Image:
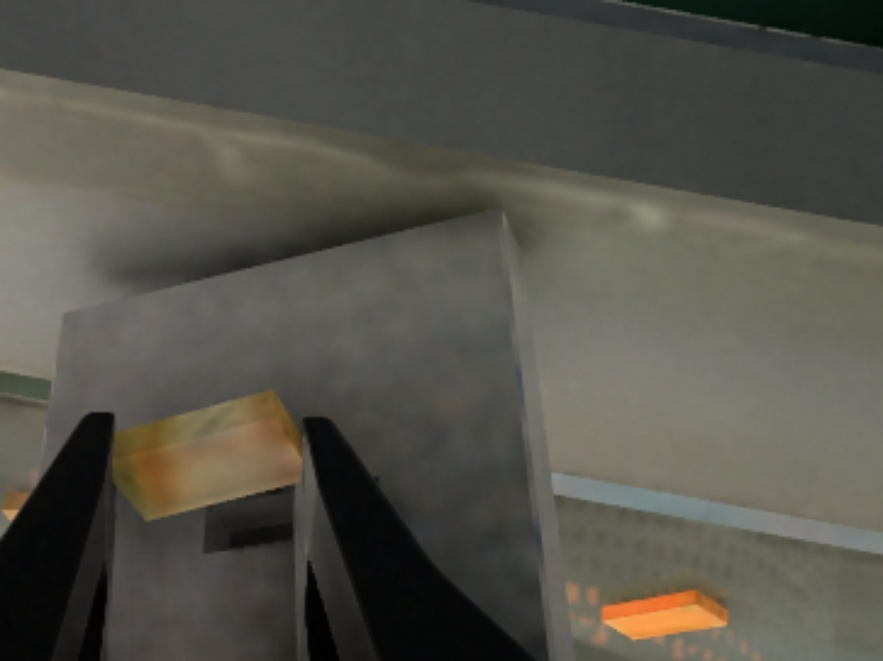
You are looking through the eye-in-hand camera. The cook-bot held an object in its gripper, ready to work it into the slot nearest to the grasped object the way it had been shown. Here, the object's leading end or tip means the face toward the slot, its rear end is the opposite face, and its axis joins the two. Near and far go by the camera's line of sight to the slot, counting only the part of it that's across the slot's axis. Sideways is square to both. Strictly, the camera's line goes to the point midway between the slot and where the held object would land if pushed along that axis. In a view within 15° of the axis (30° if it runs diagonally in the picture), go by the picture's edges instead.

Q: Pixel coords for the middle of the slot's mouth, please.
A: (290, 515)
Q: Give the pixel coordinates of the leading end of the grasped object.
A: (228, 486)
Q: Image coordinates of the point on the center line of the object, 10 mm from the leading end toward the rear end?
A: (193, 437)
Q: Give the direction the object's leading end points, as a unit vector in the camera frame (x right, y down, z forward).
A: [0.33, 0.64, 0.69]
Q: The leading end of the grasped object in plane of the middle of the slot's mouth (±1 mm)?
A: no
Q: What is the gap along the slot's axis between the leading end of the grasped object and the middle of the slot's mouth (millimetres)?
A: 12.0 mm
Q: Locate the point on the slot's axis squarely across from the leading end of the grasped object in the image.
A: (247, 467)
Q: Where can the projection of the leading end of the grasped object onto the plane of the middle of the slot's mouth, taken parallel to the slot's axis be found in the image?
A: (271, 533)
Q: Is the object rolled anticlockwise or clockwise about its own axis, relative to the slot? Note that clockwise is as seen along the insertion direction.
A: anticlockwise
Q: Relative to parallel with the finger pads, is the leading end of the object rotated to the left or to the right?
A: right
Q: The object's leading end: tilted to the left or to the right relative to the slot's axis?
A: left
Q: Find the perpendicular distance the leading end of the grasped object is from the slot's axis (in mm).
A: 2.9 mm
